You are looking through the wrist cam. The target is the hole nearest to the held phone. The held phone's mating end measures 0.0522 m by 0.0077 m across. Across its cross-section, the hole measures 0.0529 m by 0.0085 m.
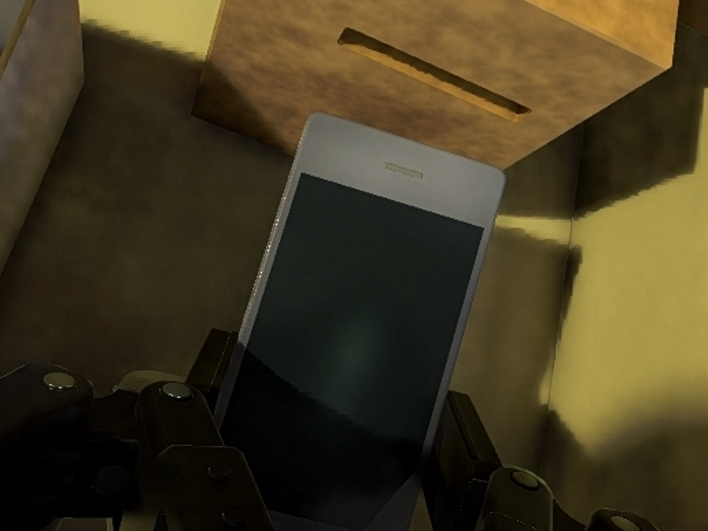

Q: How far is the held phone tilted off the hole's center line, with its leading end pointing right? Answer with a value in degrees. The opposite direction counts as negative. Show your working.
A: Leading end at (410, 140)
50 mm back along its center line: (353, 334)
If it were straight, that would be at (358, 332)
The difference has a component of 5.1 px left
At about 4.28 px/mm, that's 5.1 / 4.28 = 1.2 mm
Its rear end leans asin(1.2 / 50) = 1° that way, so its leading end points right
Final answer: 1

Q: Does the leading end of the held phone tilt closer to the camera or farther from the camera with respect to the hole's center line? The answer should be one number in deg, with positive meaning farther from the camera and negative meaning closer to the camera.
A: -15

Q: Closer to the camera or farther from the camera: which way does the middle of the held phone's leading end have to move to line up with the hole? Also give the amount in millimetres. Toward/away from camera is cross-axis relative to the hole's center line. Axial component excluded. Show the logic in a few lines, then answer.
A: Leading end at (410, 140), hole at (435, 77)
Gap along the axis ≈ 17.2 mm
Pushed straight in, it lands at (425, 83)
Its miss has a component of 9.0 px farther from the camera
Scale that way ≈ 2.14 px/mm
Offset = 9.0 / 2.14 = 4.2 mm
Final answer: Closer, 4.2 mm

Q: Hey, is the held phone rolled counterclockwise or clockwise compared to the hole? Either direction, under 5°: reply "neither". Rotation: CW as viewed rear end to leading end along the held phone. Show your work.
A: Across its leading end, its midline runs from (314, 109) to (502, 171)
Matched to the hole, that would run from (316, 106) to (498, 172)
So it's rolled about 7° counterclockwise
Final answer: Counterclockwise
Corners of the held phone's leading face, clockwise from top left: (316, 105), (508, 169), (497, 172), (313, 112)
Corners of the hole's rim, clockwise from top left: (346, 25), (533, 110), (516, 122), (335, 43)
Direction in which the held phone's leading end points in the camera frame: [0.29, -0.95, 0.11]
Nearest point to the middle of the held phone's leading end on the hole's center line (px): (420, 135)
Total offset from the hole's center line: 4.7 mm
